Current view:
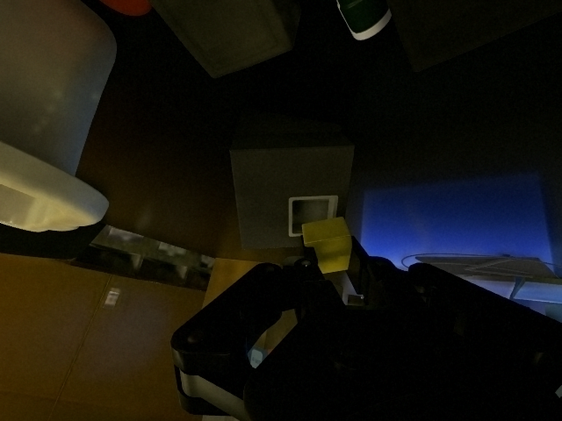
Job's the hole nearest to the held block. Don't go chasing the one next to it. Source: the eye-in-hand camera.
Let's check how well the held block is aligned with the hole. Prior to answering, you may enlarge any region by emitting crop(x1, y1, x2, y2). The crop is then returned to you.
crop(260, 190, 370, 300)
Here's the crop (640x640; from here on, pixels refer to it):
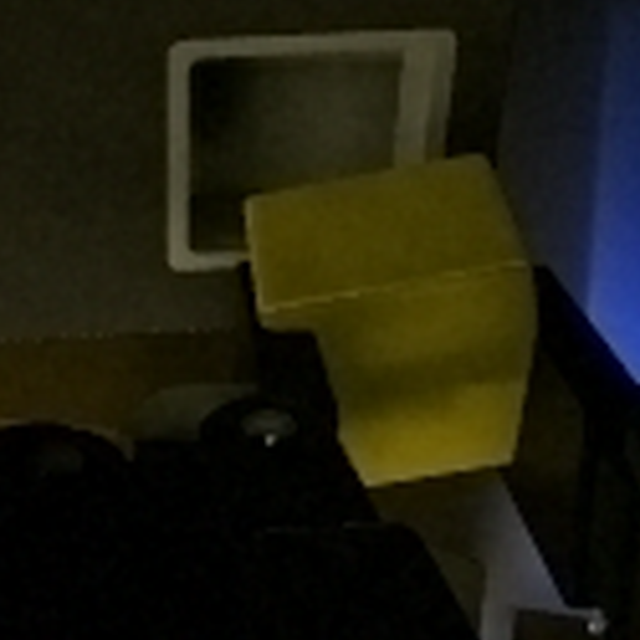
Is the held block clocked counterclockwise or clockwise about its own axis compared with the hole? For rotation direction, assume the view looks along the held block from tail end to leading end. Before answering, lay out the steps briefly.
Across its leading end, its midline runs from (261, 285) to (497, 242)
Matched to the hole, that would run from (259, 266) to (496, 262)
So it's rolled about 12° counterclockwise
Final answer: counterclockwise
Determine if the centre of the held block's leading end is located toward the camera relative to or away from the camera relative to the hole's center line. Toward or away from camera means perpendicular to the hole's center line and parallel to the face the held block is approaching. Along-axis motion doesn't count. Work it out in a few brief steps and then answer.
Leading end at (378, 264), hole at (306, 154)
Gap along the axis ≈ 10.1 mm
Pushed straight in, it lands at (360, 214)
Its miss has a component of 73.8 px away from the camera
Scale that way ≈ 6.63 px/mm
Offset = 73.8 / 6.63 = 11.1 mm
Final answer: away
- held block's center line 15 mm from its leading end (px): (399, 346)
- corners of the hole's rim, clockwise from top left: (188, 58), (435, 47), (413, 242), (187, 254)
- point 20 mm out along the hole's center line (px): (338, 254)
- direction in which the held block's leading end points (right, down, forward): [-0.01, -0.51, 0.86]
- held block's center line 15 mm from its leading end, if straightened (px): (407, 347)
